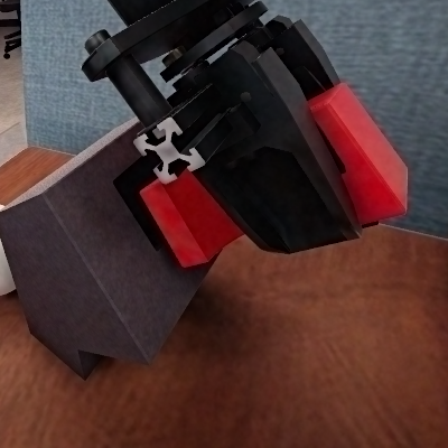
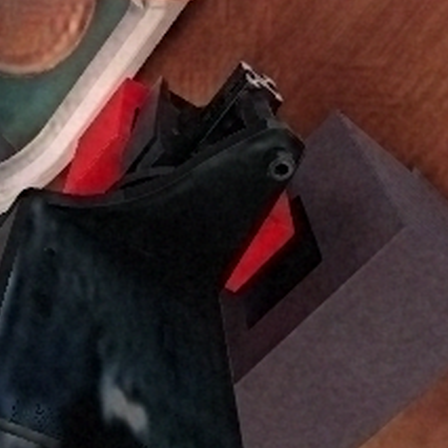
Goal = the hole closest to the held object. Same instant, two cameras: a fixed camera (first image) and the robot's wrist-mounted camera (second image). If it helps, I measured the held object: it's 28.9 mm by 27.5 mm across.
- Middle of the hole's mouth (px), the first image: x=156, y=194
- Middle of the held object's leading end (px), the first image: x=179, y=211
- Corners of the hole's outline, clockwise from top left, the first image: x=111, y=181, x=156, y=143, x=195, y=204, x=157, y=252
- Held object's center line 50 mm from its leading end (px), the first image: x=329, y=154
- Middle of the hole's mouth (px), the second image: x=275, y=257
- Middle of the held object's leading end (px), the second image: x=259, y=225
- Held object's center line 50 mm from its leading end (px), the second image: x=123, y=152
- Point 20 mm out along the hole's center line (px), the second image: x=225, y=219
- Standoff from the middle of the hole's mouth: 6 mm
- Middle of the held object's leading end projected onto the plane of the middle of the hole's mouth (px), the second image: x=272, y=236
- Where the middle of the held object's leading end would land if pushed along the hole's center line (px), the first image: x=167, y=214
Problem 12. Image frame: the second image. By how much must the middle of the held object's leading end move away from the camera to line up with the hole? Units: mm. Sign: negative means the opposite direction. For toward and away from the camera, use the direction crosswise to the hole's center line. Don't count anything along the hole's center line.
-7
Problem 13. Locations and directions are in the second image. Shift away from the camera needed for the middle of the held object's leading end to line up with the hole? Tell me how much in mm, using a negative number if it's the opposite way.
-7
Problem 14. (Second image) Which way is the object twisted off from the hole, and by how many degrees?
Clockwise, 8°
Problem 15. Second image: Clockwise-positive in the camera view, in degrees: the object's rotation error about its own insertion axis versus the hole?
8°
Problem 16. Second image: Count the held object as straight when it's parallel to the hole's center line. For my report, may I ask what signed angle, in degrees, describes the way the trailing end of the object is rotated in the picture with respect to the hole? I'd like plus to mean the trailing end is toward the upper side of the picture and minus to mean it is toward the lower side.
-8°
